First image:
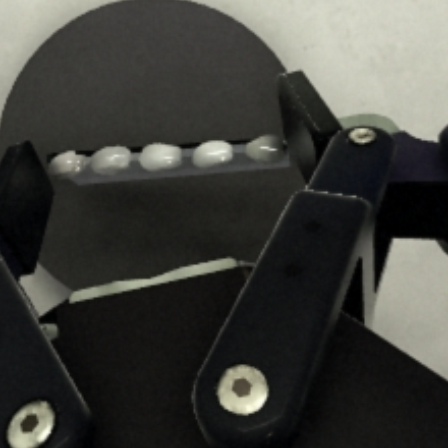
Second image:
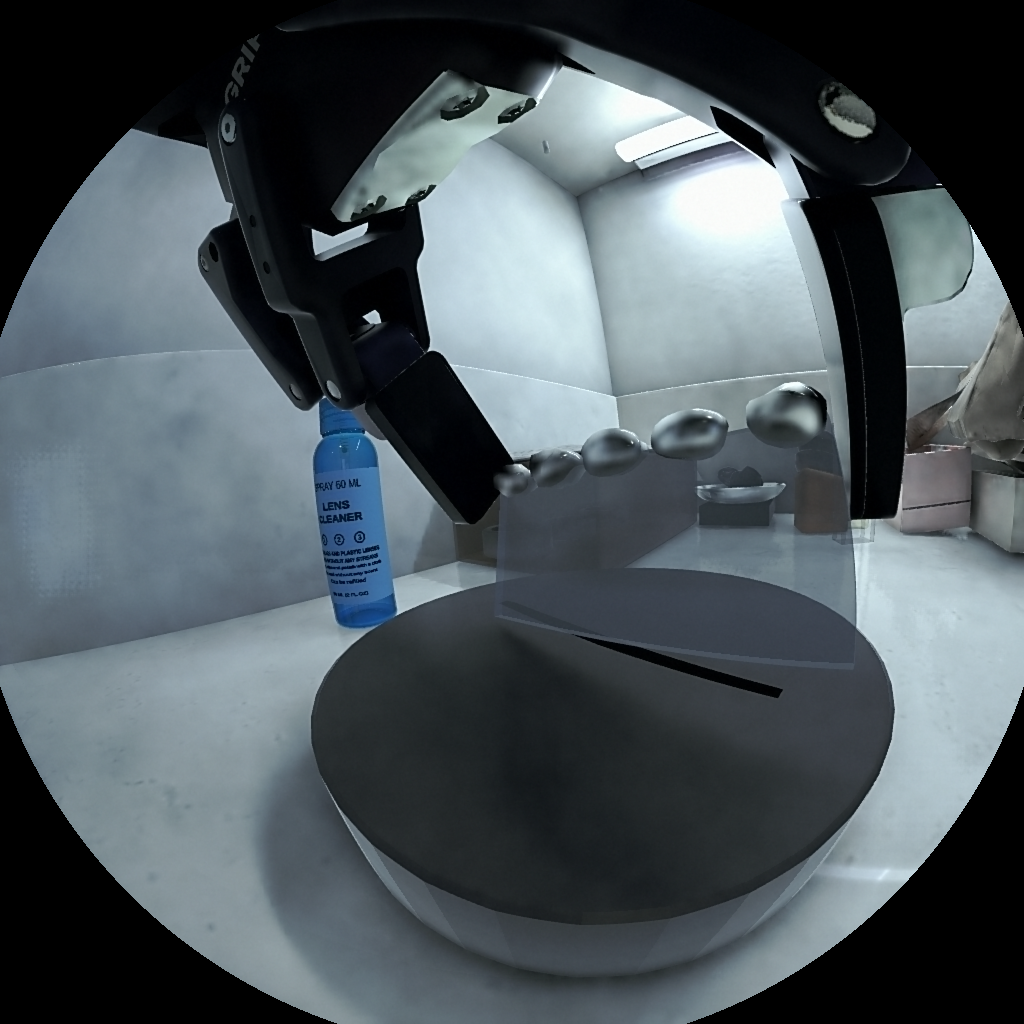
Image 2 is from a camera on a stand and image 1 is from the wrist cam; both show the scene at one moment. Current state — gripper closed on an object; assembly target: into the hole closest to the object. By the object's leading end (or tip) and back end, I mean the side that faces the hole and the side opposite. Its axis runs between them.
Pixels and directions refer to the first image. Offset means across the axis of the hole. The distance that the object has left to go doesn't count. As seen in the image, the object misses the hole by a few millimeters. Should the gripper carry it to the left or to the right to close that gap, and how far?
To the left, 12 mm

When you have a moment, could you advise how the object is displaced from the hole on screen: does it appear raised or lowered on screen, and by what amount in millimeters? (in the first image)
Lowered, 8 mm

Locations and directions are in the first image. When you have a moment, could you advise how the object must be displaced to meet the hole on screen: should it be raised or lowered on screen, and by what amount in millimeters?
Raised, 8 mm

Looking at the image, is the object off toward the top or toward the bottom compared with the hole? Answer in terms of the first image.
It's off toward the bottom of the image.

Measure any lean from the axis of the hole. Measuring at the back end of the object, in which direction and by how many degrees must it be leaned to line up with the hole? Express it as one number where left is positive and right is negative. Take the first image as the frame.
-8°

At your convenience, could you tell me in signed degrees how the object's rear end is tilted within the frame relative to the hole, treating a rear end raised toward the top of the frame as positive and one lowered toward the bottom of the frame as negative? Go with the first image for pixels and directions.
+7°

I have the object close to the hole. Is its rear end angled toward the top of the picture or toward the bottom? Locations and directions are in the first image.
Top

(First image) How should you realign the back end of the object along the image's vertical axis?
Tilt it down
